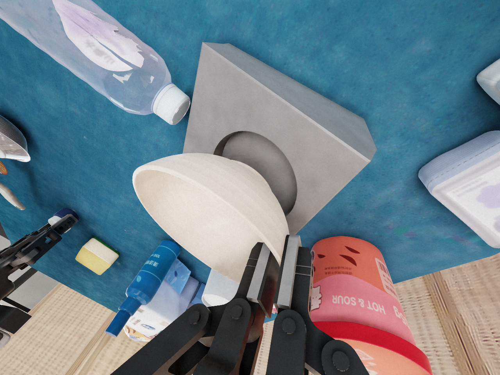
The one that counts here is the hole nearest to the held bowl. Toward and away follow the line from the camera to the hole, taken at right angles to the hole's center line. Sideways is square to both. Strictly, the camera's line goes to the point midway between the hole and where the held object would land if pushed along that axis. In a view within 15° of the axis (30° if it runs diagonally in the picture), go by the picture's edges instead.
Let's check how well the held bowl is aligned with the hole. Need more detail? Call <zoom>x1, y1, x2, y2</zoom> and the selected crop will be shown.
<zoom>150, 90, 330, 270</zoom>
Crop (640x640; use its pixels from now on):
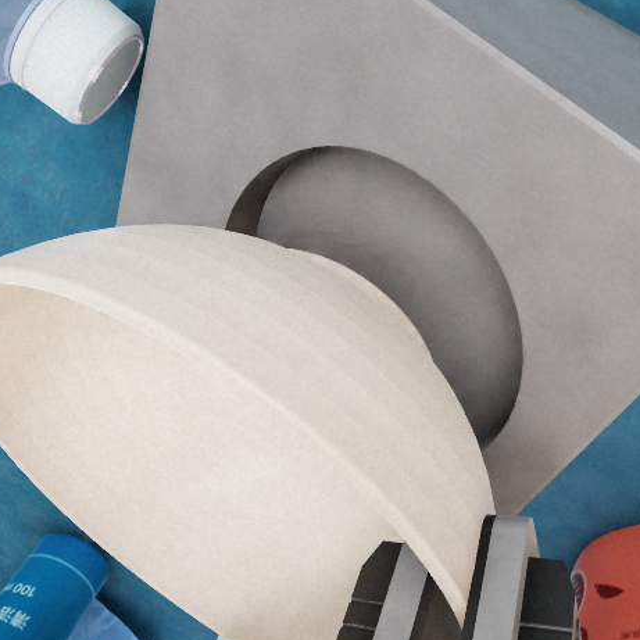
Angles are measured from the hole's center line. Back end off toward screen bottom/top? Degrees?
Toward screen bottom, 14°
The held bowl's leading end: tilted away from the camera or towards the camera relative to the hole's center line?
Towards
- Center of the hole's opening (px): (352, 322)
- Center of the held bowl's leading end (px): (326, 345)
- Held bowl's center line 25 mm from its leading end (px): (264, 422)
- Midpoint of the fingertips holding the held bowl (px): (474, 583)
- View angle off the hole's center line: 45°
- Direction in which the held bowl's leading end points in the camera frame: [0.50, -0.65, 0.58]
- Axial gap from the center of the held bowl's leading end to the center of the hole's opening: 10.5 mm
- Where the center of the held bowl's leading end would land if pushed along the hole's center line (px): (352, 327)
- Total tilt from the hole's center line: 16°
